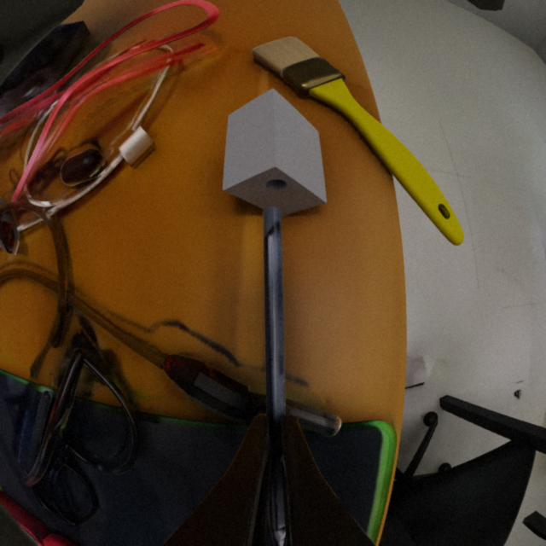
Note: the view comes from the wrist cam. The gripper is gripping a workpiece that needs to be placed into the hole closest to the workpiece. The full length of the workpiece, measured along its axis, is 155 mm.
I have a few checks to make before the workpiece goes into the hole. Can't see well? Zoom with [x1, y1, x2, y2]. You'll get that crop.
[210, 140, 340, 270]
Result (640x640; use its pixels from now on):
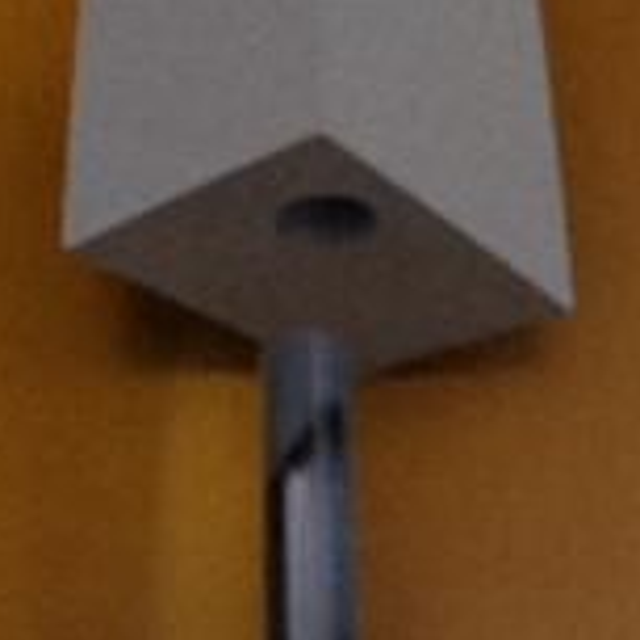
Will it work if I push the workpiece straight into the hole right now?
Not yet. Shift the workpiece 2.0 mm right and 3.6 mm to the near side. Then guide it straight in.
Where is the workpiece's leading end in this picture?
(305, 347)
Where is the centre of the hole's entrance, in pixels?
(326, 221)
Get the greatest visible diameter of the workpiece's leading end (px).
87 px
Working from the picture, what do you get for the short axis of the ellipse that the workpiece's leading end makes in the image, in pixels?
36 px
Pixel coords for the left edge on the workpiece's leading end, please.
(261, 348)
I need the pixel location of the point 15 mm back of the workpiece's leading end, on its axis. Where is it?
(308, 523)
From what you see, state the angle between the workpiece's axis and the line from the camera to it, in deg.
66°
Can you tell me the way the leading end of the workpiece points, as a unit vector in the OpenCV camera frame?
[-0.02, -0.98, 0.19]
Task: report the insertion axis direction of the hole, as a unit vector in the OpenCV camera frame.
[-0.02, -0.98, 0.19]
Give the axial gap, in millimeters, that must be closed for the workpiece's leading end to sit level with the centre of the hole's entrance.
9.8 mm
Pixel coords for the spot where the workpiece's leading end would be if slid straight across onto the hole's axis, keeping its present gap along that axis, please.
(329, 328)
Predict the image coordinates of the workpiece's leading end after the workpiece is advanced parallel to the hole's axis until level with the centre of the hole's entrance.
(303, 242)
